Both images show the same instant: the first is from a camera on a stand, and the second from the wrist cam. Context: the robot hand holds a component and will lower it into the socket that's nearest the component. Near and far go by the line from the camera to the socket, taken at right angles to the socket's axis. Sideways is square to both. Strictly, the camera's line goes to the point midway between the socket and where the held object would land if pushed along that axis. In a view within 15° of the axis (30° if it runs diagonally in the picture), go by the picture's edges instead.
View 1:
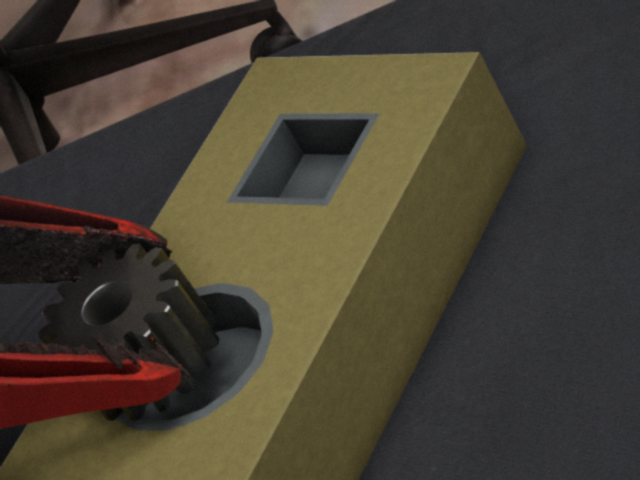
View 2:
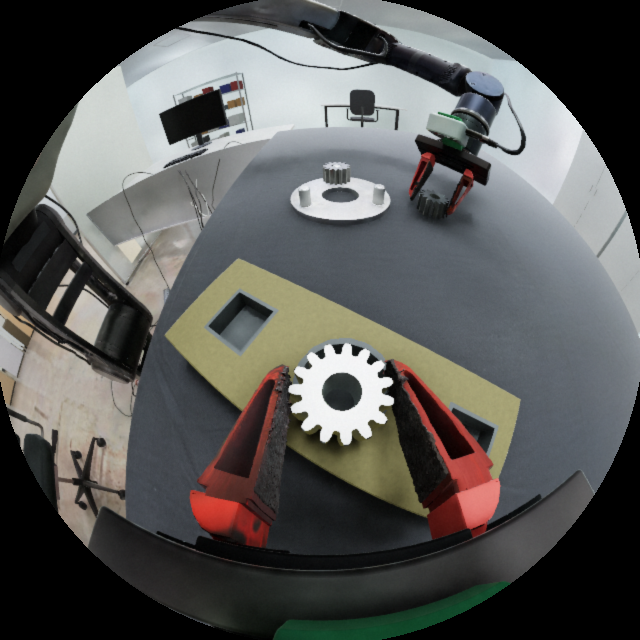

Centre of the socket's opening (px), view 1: (187,355)
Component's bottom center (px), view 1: (151,360)
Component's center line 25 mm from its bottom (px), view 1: (107,303)
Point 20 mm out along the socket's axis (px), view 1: (152,307)
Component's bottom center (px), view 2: (339,403)
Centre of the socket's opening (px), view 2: (343,383)
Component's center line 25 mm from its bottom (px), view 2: (342,391)
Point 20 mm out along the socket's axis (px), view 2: (345,370)
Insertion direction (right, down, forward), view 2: [0.06, 0.53, 0.85]
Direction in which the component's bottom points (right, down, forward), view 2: [0.03, 0.53, 0.85]
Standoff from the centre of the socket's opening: 1 mm
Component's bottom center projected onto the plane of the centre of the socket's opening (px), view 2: (338,403)
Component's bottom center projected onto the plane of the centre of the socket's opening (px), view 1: (152,362)
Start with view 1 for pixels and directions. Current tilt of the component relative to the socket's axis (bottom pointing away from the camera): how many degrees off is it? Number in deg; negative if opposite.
+1
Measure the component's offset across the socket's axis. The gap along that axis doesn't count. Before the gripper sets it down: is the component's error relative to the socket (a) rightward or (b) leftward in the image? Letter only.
b
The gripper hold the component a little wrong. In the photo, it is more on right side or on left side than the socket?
Left side
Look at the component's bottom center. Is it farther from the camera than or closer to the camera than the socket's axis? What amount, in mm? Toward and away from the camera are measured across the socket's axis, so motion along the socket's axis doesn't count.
Farther, 7 mm
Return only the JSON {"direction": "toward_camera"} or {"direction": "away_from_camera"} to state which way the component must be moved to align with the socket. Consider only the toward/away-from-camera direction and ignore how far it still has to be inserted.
{"direction": "toward_camera"}
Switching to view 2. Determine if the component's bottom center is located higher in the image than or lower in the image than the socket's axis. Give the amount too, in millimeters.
Lower, 11 mm
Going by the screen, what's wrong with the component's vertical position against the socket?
It's low
